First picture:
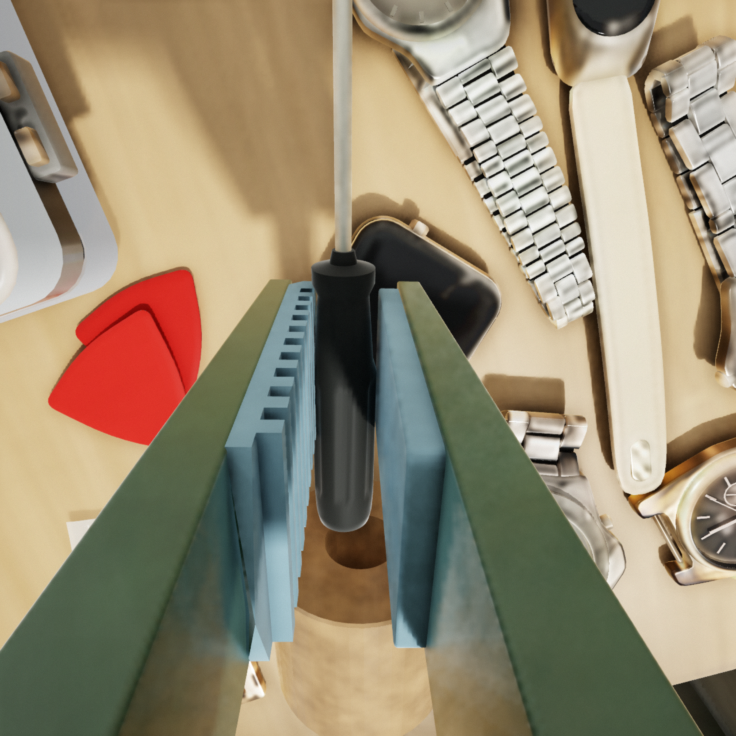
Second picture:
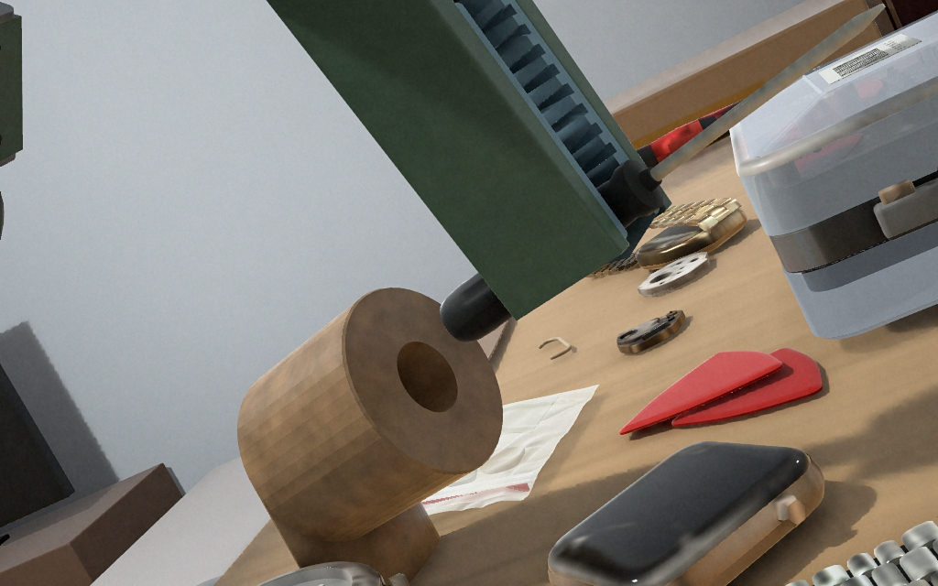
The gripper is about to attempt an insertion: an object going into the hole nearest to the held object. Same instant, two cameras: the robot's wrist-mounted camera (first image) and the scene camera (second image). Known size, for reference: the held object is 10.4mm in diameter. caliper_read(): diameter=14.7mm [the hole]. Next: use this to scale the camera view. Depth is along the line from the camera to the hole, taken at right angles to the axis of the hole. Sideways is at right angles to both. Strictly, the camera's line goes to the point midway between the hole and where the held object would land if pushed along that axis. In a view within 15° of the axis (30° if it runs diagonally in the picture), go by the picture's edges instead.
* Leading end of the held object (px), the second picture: [456, 323]
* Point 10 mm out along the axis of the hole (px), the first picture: [360, 501]
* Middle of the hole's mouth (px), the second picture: [427, 376]

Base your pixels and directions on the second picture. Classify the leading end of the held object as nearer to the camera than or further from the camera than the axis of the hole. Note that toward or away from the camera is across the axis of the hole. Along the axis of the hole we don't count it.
Further

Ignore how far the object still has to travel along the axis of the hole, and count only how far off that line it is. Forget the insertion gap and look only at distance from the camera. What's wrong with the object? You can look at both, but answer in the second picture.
Too far from the camera.
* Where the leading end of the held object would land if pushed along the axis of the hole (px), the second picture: [420, 349]
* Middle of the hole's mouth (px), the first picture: [361, 540]

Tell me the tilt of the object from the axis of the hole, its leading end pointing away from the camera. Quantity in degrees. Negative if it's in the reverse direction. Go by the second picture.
1

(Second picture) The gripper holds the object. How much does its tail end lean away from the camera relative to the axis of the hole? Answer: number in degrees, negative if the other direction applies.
-1

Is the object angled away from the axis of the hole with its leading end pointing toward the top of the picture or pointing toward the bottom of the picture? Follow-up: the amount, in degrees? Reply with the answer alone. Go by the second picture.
Down, 1 deg
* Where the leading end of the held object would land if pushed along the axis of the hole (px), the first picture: [345, 559]
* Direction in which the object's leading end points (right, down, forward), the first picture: [-0.02, 0.89, 0.46]
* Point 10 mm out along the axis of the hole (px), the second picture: [462, 352]
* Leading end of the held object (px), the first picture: [344, 517]
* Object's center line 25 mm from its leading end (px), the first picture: [343, 402]
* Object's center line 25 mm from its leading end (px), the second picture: [547, 254]
